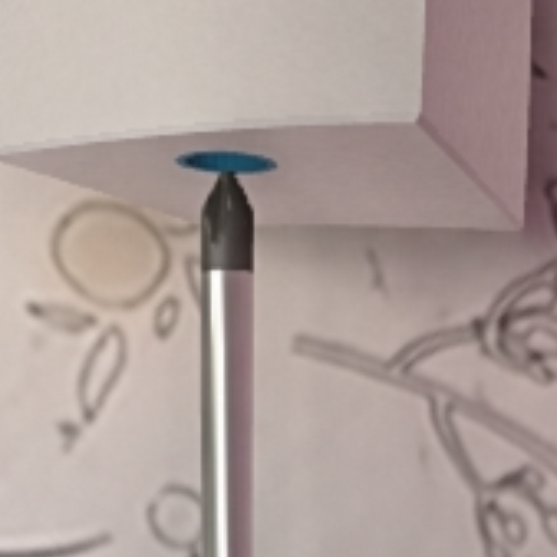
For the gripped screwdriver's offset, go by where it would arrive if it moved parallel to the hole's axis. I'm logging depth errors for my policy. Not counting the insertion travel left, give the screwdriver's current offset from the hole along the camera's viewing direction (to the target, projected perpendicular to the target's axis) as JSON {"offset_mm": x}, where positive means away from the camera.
{"offset_mm": -3.3}

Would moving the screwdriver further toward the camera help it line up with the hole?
No

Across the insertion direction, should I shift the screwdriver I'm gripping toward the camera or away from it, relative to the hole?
I should shift it away from the camera.

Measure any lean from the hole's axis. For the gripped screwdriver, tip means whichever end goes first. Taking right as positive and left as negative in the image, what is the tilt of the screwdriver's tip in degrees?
-3°

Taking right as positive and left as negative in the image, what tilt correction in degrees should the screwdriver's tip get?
3°
